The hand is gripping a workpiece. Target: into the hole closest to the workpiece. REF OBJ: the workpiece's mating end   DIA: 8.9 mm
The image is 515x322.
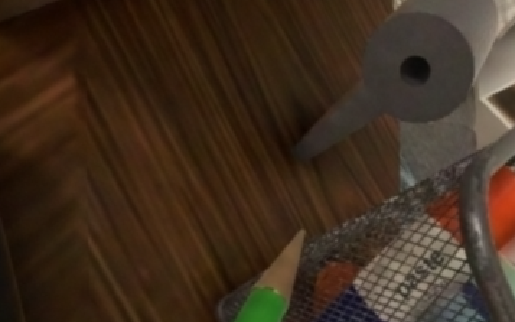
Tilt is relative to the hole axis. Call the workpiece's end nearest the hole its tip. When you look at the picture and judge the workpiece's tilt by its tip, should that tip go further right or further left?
The tip should go further right.
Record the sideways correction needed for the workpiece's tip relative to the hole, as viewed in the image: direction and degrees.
Right, 7.7°
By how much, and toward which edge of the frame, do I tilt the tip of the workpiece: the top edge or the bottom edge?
1.6° toward the top edge
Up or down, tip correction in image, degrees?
Up 1.6°
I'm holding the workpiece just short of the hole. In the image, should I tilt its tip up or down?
Up
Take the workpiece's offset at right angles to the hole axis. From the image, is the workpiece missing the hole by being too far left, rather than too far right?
Yes
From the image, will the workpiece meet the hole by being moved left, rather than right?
No
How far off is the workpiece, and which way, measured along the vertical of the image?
4.7 mm toward the bottom
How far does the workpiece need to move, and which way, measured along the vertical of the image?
4.7 mm toward the top
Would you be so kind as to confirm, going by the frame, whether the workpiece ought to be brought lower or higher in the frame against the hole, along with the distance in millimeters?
Higher, 4.7 mm
